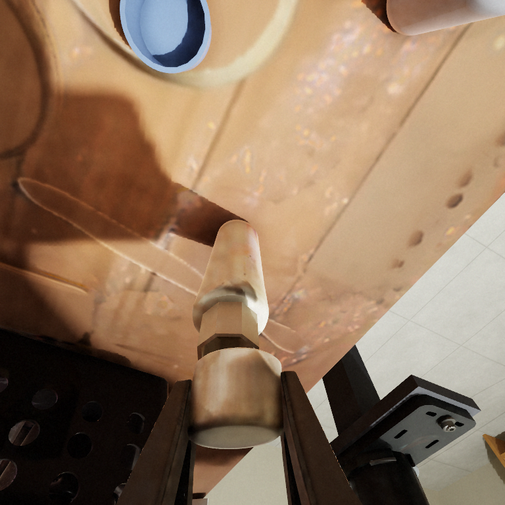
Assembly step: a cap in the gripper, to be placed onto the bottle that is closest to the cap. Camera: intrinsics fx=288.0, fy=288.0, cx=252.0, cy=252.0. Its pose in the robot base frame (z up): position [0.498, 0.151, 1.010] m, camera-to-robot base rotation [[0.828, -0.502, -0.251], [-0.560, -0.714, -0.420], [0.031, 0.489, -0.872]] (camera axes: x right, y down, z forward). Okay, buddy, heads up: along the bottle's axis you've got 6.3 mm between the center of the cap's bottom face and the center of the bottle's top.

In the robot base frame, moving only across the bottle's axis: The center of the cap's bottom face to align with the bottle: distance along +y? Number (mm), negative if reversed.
0

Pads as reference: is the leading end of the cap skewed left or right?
right

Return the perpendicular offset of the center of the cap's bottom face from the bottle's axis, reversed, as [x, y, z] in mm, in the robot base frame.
[-4.4, 0.0, 0.0]

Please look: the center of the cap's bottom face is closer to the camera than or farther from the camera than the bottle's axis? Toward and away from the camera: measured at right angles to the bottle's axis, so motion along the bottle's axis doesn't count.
closer

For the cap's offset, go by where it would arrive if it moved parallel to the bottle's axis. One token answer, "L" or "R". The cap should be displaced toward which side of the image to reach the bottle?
L

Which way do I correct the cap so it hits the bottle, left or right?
left

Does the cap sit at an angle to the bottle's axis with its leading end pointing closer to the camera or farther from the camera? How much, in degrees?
closer, 16°

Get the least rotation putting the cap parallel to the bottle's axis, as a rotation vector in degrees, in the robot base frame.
[-12, 10, 0]
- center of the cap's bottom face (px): [238, 365]
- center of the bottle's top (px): [228, 355]
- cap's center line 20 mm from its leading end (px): [236, 437]
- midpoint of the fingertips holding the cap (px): [236, 384]
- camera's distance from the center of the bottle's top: 10.6 cm
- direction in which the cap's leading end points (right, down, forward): [-0.01, -0.71, 0.71]
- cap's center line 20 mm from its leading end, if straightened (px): [237, 429]
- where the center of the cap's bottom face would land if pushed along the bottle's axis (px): [238, 350]
